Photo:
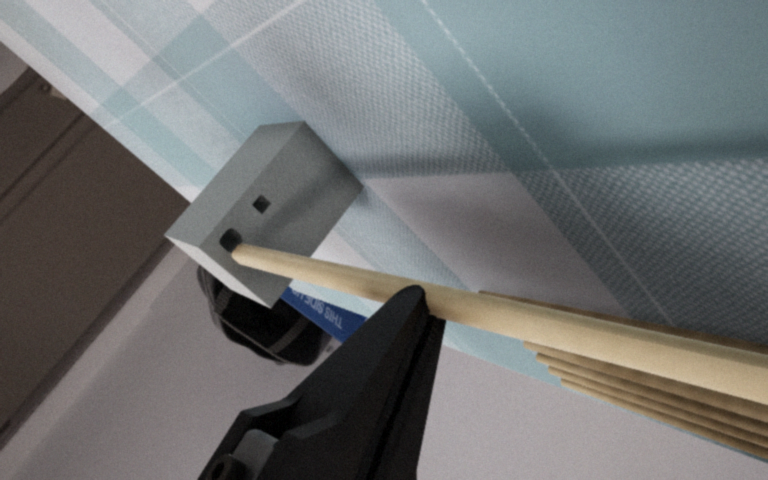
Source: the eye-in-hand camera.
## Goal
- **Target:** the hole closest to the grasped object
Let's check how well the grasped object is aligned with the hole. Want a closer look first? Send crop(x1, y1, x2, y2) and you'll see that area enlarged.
crop(200, 200, 300, 300)
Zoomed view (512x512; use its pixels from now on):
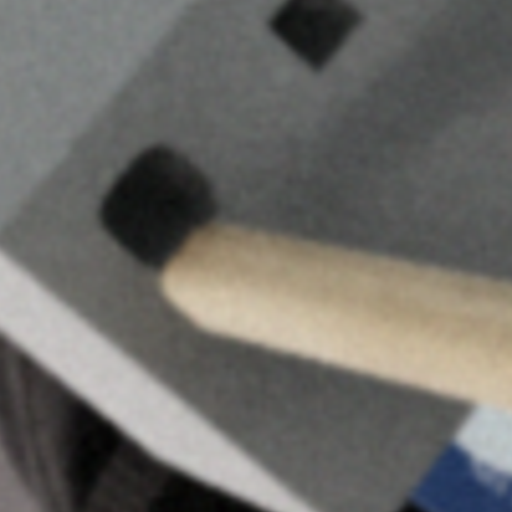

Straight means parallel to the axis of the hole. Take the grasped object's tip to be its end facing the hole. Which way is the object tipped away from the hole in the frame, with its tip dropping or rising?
dropping

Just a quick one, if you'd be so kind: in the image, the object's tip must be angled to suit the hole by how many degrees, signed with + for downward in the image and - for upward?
-2°

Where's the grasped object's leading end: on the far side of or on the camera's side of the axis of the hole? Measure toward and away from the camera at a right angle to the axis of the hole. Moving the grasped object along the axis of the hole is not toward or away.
far side

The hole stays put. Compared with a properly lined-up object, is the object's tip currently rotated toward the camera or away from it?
The tip is rotated 2° away from the camera.

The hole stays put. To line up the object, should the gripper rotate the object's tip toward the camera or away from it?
Rotate the tip 2° toward the camera.
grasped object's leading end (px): [211, 275]
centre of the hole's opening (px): [160, 208]
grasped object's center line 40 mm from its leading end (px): [496, 344]
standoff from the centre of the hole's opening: 2 mm
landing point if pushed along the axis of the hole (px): [196, 270]
